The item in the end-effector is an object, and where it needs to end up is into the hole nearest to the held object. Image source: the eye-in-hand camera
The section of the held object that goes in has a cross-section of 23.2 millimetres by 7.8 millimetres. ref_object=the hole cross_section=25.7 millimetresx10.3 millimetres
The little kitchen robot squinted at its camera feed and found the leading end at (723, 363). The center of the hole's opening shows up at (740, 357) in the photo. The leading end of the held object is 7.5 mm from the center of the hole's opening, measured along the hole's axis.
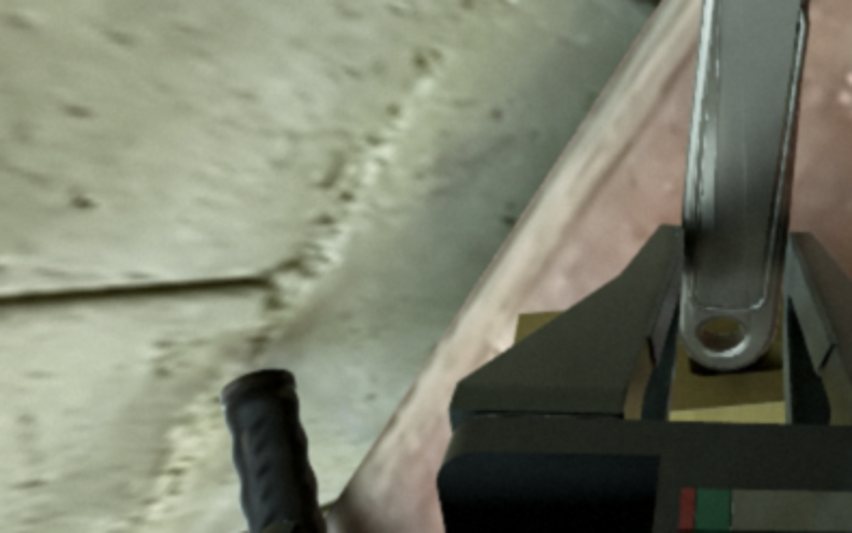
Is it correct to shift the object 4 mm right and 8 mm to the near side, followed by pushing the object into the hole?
Not yet. That move goes the wrong way. Swing the object's rear end 4° left, pivoting on its leading end. Turn it 5° counterclockwise, as seen from its rear end. Shift the object 4 mm right and 8 mm to the far side. Then push it straight in.

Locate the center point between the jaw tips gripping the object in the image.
(734, 253)

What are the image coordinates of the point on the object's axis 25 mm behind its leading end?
(730, 284)

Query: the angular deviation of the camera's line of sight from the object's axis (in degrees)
43

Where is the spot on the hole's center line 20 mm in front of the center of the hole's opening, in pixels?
(740, 299)

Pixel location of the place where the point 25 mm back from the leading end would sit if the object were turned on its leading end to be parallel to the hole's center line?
(722, 285)

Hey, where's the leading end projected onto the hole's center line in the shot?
(740, 336)

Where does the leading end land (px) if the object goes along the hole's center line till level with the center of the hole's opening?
(723, 384)

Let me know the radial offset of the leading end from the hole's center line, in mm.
9
